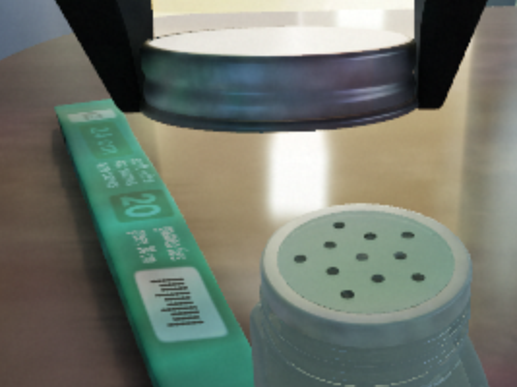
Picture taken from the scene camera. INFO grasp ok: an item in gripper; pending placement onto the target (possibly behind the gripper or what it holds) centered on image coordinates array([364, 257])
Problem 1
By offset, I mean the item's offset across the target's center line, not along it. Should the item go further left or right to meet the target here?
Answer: right
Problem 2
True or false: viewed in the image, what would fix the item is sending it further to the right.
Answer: True
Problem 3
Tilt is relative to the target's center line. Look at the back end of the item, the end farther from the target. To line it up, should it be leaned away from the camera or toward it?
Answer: Toward it
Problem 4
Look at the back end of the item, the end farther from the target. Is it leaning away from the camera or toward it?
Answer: Away
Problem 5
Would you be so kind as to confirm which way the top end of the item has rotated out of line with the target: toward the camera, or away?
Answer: Away
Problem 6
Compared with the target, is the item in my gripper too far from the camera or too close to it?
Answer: It's too close to the camera.
